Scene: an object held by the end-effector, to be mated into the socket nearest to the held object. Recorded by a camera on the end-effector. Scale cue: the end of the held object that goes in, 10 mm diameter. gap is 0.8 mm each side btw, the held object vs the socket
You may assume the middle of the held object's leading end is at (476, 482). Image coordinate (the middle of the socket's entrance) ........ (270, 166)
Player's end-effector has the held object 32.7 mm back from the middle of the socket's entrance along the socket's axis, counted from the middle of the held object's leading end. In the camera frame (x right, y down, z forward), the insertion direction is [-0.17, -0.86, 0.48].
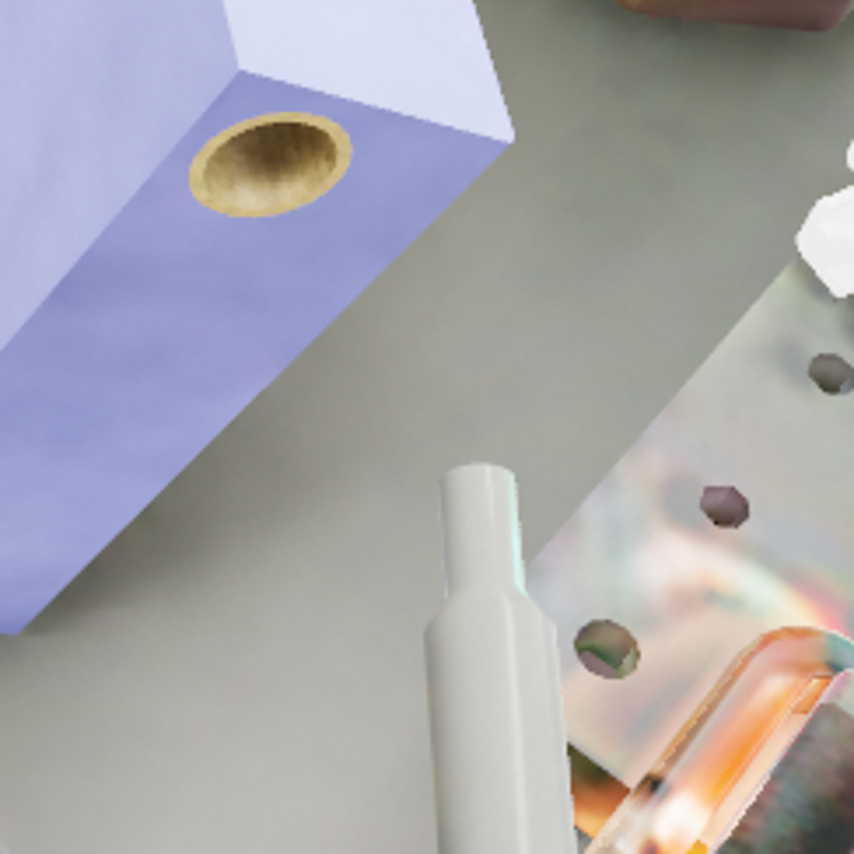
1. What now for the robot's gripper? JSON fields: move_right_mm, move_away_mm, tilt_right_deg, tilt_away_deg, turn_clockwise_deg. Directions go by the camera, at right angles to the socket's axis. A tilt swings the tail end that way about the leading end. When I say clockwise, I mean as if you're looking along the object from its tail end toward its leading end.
{"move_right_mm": -9.5, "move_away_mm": -2.9, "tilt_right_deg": 9, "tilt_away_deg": 0, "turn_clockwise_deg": 0}
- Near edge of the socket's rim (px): (258, 125)
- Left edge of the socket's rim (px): (203, 184)
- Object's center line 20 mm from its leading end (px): (495, 716)
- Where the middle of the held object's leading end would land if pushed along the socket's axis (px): (384, 155)
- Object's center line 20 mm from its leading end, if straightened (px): (539, 709)
